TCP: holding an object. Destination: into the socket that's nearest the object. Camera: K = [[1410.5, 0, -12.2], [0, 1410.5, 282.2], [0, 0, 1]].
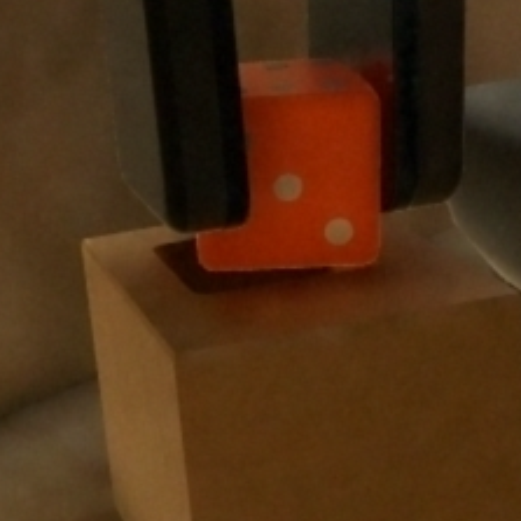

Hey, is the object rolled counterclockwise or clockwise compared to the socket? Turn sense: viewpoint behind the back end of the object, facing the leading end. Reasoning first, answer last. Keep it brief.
Across its leading end, its midline runs from (197, 247) to (369, 239)
Matched to the socket, that would run from (200, 254) to (364, 232)
So it's rolled about 14° clockwise
Final answer: Clockwise

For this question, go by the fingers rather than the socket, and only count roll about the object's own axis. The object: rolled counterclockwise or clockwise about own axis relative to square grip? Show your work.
Across its leading end, its midline runs from (197, 247) to (369, 239)
Square in the fingers, that would run from (199, 253) to (364, 232)
So it's rolled about 13° clockwise
Final answer: Clockwise

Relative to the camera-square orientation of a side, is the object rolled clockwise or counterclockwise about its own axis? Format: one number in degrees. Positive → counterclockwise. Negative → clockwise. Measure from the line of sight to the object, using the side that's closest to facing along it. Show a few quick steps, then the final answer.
Across its leading end, its midline runs from (197, 247) to (369, 239)
Square to the camera, that would run from (197, 245) to (370, 241)
So it's rolled about 4° counterclockwise
Final answer: 4

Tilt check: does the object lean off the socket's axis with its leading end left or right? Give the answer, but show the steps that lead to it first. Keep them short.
Leading end at (282, 243)
10 mm back along its center line: (280, 136)
If it were straight, that would be at (273, 134)
The difference has a component of 7.1 px right
At about 11.61 px/mm, that's 7.1 / 11.61 = 0.6 mm
Its back end leans asin(0.6 / 10) = 3° that way, so its leading end points left
Final answer: Left

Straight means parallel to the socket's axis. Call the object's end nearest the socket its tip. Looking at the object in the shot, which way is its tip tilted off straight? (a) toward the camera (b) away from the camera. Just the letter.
b

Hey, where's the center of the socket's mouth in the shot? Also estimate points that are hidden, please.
(264, 253)

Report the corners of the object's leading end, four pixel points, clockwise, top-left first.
(195, 220), (358, 212), (381, 269), (199, 277)

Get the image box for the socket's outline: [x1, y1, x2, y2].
[148, 216, 395, 296]

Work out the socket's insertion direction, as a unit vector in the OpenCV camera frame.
[0.14, 0.95, 0.28]

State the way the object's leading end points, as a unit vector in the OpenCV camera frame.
[0.09, 0.93, 0.35]

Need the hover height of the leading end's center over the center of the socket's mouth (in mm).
1.2 mm

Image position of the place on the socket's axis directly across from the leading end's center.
(263, 241)

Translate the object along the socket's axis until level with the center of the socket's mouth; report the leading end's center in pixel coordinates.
(283, 255)

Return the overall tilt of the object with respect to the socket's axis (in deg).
5 deg
